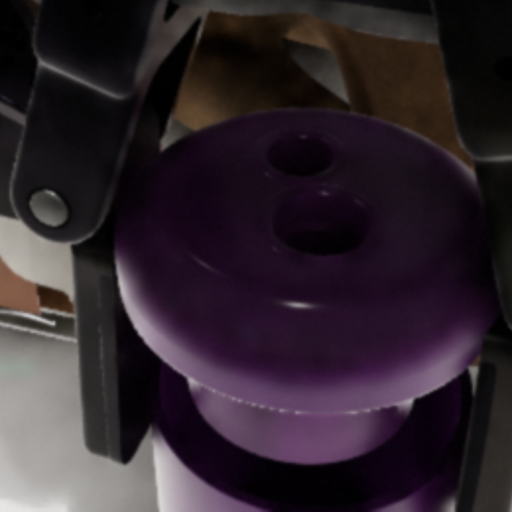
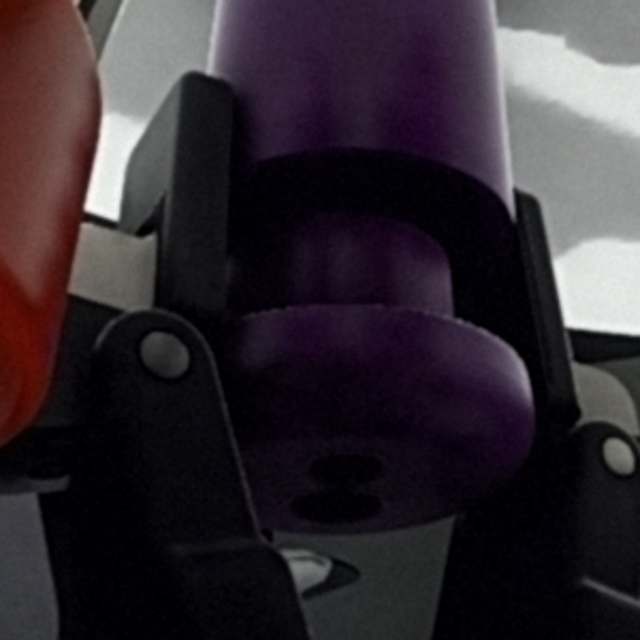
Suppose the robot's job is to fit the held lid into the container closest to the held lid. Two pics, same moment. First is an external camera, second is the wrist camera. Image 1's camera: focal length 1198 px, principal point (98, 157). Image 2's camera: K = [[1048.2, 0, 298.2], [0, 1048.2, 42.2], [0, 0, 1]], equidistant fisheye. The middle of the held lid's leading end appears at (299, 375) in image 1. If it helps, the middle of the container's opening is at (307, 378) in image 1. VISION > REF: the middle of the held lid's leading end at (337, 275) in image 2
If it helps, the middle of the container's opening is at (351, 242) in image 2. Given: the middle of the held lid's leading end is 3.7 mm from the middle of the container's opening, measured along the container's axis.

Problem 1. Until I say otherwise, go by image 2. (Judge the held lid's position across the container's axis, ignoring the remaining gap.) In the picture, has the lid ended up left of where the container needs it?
Yes
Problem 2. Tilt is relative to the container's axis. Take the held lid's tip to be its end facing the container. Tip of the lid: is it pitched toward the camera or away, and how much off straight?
Away, 3.4°
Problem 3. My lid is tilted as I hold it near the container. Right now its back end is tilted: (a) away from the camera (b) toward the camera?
b
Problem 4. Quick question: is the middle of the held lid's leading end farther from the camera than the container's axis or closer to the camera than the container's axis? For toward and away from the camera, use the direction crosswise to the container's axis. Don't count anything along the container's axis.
farther
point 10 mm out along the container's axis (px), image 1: (309, 327)
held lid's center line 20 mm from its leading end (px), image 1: (307, 258)
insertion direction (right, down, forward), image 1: [0.09, 0.77, 0.64]
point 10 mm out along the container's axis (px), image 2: (349, 311)
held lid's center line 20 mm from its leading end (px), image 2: (339, 414)
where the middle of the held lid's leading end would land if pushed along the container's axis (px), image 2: (338, 251)
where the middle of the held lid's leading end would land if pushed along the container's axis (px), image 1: (299, 393)
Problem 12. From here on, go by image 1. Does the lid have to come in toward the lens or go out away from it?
out
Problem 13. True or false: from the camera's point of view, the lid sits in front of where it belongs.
True
